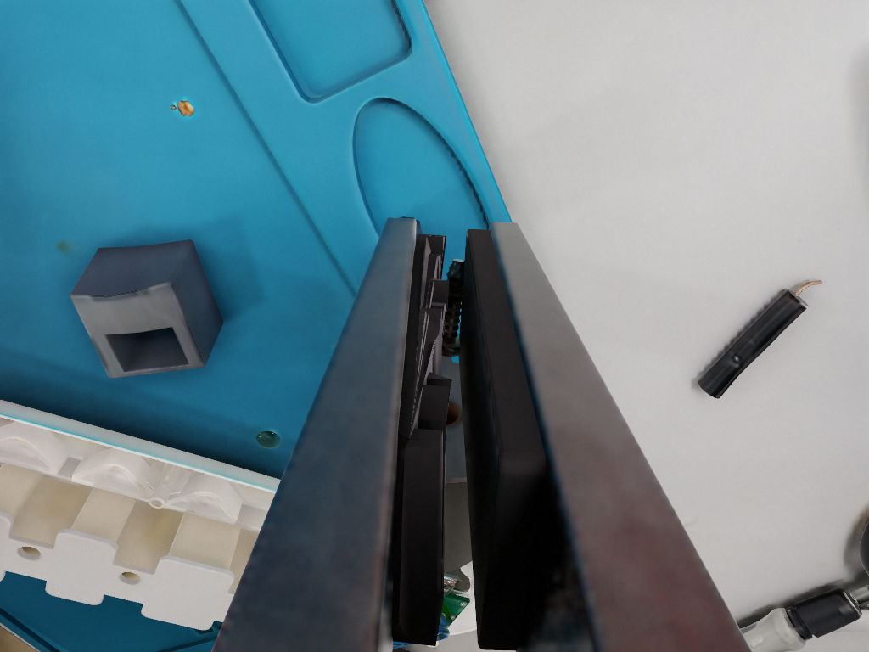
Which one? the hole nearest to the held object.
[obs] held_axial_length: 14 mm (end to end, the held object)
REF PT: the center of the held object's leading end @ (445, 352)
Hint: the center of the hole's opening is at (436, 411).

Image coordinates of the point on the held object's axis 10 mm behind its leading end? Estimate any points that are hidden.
(456, 286)

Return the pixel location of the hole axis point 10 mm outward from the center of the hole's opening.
(447, 356)

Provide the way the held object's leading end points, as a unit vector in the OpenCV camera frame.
[-0.14, 0.91, 0.39]

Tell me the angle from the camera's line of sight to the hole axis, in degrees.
49

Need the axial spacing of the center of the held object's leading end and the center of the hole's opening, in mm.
8.8

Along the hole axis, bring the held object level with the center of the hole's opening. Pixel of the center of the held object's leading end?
(435, 399)

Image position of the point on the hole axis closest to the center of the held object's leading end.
(445, 363)

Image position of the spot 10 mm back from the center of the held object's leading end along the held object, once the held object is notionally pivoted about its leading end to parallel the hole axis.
(457, 292)

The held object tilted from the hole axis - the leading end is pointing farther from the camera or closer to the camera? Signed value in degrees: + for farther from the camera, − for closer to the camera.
-11

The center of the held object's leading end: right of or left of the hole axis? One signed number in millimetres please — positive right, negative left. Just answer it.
-0.4

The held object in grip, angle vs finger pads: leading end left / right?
Left

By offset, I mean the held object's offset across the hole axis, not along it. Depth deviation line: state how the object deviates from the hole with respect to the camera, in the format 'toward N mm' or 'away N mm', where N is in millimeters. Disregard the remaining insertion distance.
away 2.5 mm

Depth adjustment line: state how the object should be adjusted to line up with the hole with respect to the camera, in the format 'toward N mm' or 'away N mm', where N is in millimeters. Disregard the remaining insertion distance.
toward 2.5 mm

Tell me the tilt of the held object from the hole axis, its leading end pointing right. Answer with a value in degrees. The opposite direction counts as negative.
2

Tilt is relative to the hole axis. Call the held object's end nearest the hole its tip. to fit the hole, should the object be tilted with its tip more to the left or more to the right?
left
